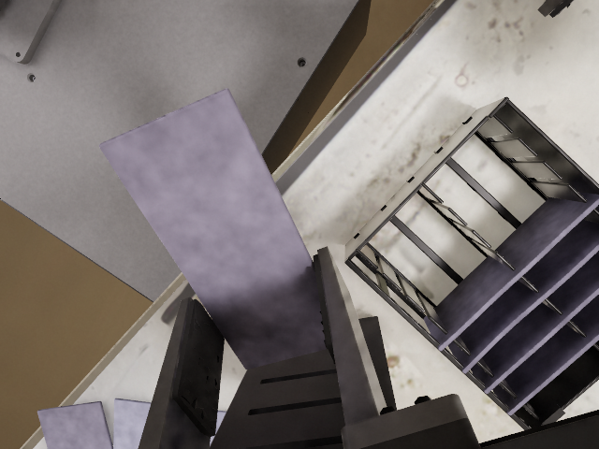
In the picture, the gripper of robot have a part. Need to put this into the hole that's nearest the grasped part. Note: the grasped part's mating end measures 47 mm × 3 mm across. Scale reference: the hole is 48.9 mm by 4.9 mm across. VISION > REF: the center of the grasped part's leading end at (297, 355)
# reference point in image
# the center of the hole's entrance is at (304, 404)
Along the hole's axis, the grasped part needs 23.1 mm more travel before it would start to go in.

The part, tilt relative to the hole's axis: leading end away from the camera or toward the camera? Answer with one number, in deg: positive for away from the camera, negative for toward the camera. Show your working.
If it were straight, the part would be seen about 69° from end-on
It's seen about 51° from end-on
Its rear end leans 69 - 51 = 18° toward the camera, so its leading end points away from the camera
So: 18
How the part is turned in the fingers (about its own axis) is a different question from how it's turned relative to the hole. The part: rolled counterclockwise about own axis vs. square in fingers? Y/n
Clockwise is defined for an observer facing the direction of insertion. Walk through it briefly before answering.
Across its leading end, its midline runs from (248, 368) to (349, 341)
Square in the fingers, that would run from (247, 372) to (349, 337)
So it's rolled about 6° clockwise
So: no
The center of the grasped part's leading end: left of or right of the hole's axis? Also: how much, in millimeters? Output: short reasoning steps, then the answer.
Leading end at (297, 355), hole at (304, 404)
Gap along the axis ≈ 23.1 mm
Pushed straight in, it lands at (308, 408)
Its miss has a component of 3.0 px right
Scale that way ≈ 2.4 px/mm
Offset = 3.0 / 2.4 = 1.2 mm
So: right, 1.2 mm
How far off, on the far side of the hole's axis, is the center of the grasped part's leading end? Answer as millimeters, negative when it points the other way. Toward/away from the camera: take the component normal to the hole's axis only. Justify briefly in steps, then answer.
Leading end at (297, 355), hole at (304, 404)
Gap along the axis ≈ 23.1 mm
Pushed straight in, it lands at (308, 408)
Its miss has a component of 3.9 px toward the camera
Scale that way ≈ 1.17 px/mm
Offset = 3.9 / 1.17 = 3.3 mm
So: -3.3
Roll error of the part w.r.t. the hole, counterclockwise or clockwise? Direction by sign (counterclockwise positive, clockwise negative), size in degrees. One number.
-5
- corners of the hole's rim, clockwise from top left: (249, 409), (361, 394), (362, 400), (247, 415)
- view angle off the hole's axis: 63°
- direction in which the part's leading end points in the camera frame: [0.39, 0.81, 0.43]
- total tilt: 24°
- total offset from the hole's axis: 3.6 mm
